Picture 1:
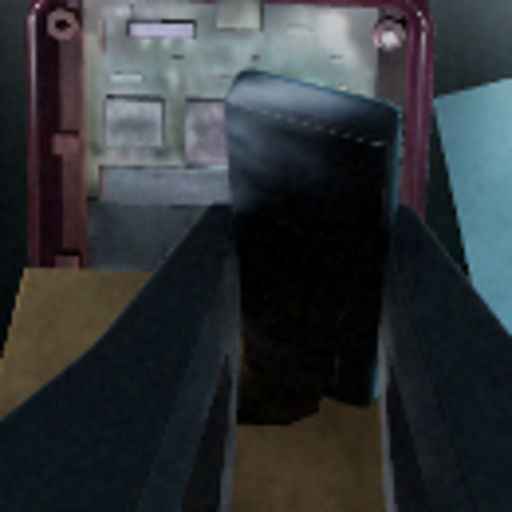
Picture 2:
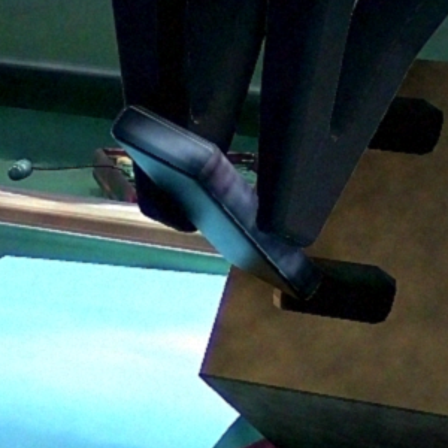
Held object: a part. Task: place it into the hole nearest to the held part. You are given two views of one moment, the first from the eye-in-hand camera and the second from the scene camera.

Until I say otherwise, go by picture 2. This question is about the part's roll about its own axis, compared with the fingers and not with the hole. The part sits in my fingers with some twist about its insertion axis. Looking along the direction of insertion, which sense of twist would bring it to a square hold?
Counterclockwise
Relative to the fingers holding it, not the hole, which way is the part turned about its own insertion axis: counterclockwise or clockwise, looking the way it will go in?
Clockwise
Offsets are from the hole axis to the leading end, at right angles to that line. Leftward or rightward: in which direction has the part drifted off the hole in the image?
Leftward
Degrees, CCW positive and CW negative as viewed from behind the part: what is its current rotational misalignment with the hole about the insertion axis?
-18°
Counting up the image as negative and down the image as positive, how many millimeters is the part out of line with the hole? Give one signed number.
-3 mm
